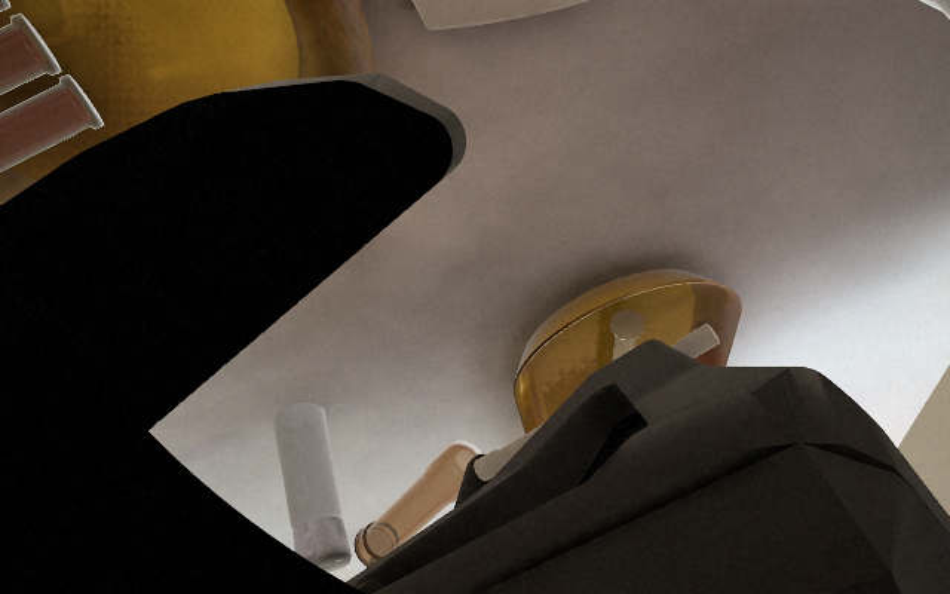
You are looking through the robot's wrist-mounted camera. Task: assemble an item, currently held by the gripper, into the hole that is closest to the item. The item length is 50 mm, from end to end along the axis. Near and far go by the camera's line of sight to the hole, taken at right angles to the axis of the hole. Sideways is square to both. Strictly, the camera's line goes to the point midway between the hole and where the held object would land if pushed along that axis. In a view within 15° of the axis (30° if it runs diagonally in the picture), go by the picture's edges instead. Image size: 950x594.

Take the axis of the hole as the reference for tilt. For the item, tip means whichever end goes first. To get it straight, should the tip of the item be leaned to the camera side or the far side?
Lean it 14° to the far side.
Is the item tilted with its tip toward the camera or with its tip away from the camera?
It's tilted 14° with its tip toward the camera.
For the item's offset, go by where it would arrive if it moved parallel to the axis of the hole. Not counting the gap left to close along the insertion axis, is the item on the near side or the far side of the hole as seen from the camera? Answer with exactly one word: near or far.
near
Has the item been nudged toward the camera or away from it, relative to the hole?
Toward it
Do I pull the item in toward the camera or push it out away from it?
Push it out away from the camera, 2.4 mm.
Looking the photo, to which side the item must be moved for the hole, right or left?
Left
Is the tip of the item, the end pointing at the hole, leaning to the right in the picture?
No
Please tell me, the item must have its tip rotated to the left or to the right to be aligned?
To the right.
